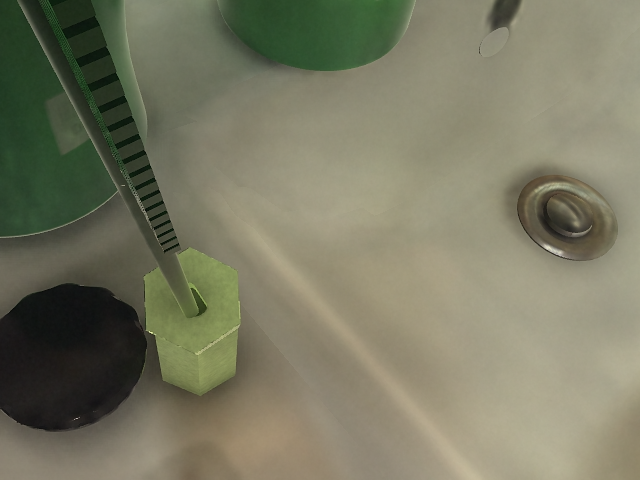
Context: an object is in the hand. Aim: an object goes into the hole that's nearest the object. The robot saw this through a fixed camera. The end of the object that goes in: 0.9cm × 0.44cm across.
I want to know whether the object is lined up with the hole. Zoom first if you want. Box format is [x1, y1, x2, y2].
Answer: [140, 260, 240, 360]
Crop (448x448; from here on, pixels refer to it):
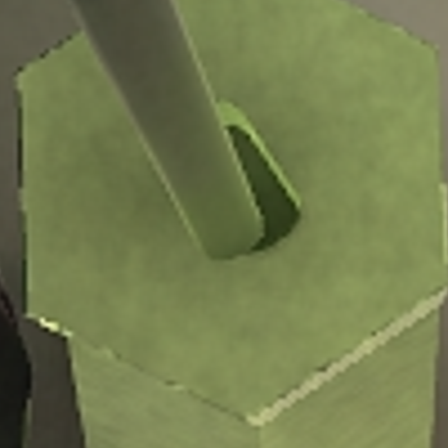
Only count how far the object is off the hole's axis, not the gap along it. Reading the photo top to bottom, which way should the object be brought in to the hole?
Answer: Toward the top
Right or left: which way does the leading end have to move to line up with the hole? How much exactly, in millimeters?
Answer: right, 1.4 mm
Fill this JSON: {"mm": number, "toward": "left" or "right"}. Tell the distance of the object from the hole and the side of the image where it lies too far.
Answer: {"mm": 1.4, "toward": "left"}
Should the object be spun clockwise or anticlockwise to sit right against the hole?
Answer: anticlockwise
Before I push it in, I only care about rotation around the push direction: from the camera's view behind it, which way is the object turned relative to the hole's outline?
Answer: Clockwise
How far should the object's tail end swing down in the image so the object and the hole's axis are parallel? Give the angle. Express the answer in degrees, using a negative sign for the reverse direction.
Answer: +6
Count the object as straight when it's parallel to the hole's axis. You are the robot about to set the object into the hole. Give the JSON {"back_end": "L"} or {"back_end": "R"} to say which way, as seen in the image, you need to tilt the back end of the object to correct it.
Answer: {"back_end": "R"}
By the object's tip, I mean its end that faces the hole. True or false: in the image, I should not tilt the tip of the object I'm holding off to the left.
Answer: False
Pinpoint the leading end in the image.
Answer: (211, 197)
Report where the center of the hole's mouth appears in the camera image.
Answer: (234, 177)
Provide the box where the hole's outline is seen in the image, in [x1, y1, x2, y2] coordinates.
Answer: [168, 103, 299, 252]
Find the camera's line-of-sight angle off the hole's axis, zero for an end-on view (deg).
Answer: 5°
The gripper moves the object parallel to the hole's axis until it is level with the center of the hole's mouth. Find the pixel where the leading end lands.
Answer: (211, 198)
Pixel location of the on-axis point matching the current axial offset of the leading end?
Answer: (233, 177)
